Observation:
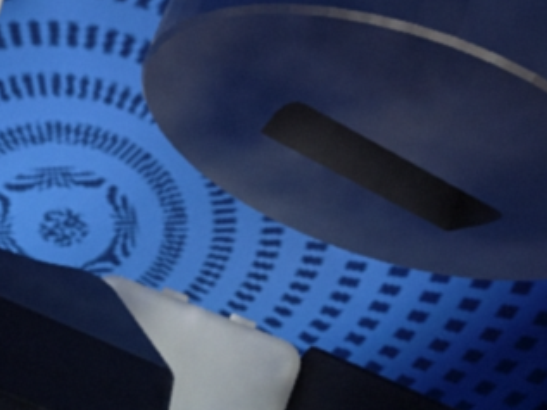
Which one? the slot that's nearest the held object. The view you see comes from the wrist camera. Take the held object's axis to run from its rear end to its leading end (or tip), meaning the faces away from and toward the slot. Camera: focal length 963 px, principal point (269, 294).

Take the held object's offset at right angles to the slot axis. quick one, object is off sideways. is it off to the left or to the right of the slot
to the left
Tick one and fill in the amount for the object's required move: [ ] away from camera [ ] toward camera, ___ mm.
Toward camera, 4.6 mm
